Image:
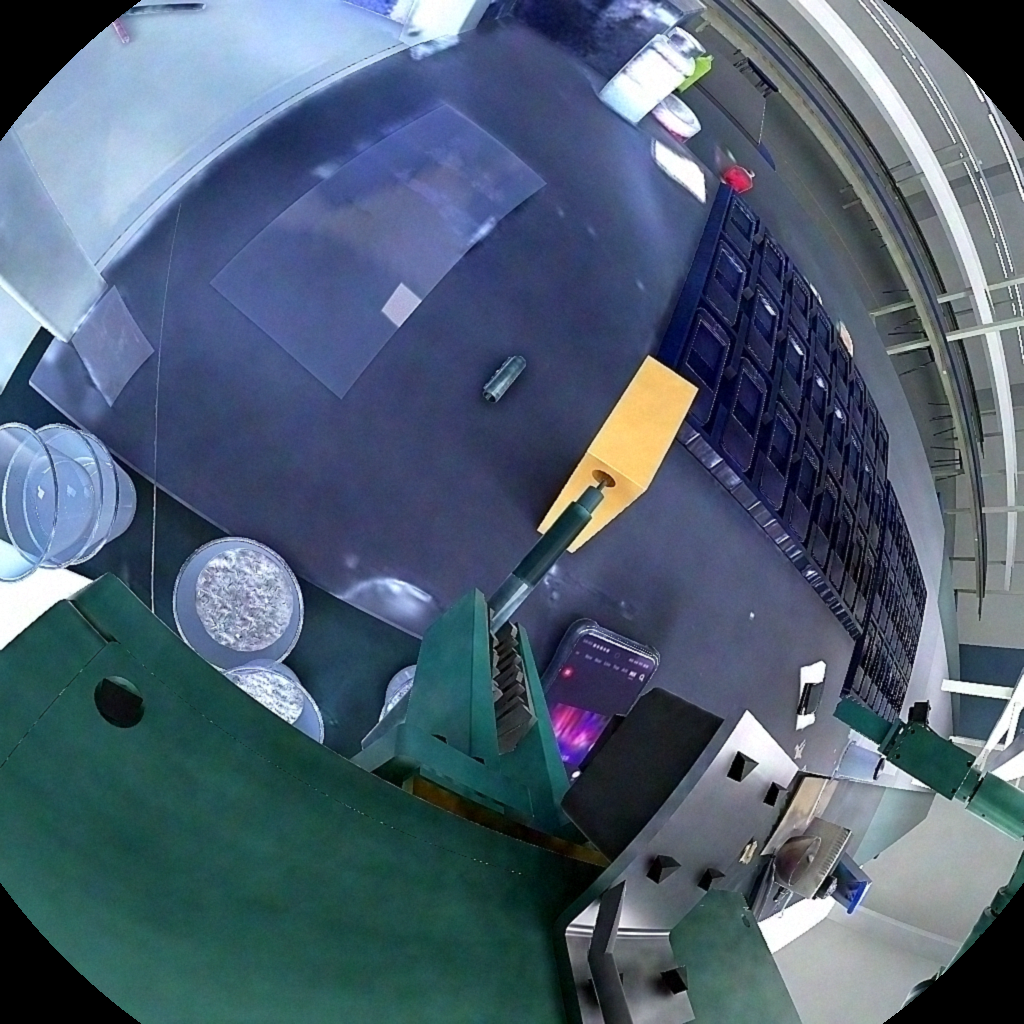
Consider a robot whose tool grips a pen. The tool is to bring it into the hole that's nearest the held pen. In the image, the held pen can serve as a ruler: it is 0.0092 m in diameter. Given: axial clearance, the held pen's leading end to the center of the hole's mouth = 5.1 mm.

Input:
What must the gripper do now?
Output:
Swing the pen's back end 7.4 degrees right and 6.6 degrees toward the camera, pivoting on its leading end. Move the pen 1.0 mm left and 9.7 mm away from the camera. Then push it straight in.

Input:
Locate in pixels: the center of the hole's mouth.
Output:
(603, 478)

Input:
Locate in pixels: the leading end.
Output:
(605, 480)

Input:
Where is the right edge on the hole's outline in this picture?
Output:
(615, 485)

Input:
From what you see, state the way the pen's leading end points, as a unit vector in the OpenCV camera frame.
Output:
[0.65, -0.74, 0.16]

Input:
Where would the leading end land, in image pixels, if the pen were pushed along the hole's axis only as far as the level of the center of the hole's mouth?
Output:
(612, 469)

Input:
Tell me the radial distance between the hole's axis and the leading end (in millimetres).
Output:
9.8
